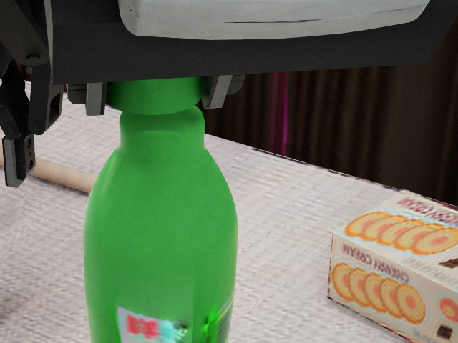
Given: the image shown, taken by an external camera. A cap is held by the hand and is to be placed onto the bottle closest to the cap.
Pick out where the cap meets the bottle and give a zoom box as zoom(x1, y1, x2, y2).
zoom(70, 10, 270, 210)
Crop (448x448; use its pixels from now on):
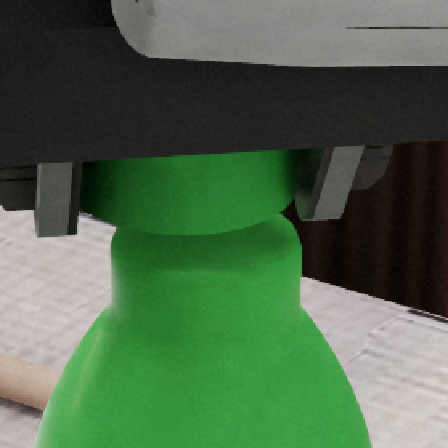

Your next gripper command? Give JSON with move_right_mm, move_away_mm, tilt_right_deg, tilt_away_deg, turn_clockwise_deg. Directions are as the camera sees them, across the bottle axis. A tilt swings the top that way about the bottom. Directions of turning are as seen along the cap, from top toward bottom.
{"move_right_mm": 4.3, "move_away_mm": 2.3, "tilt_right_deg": 0, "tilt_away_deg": 1, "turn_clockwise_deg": 0}
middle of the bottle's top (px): (206, 235)
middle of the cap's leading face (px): (182, 182)
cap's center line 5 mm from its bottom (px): (182, 156)
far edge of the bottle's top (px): (206, 195)
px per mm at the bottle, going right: 5.7
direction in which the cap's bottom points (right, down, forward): [-0.04, 0.86, 0.51]
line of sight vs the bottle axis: 64 degrees
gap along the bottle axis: 11.3 mm
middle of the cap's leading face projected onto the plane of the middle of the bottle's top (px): (182, 240)
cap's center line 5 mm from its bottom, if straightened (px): (182, 156)
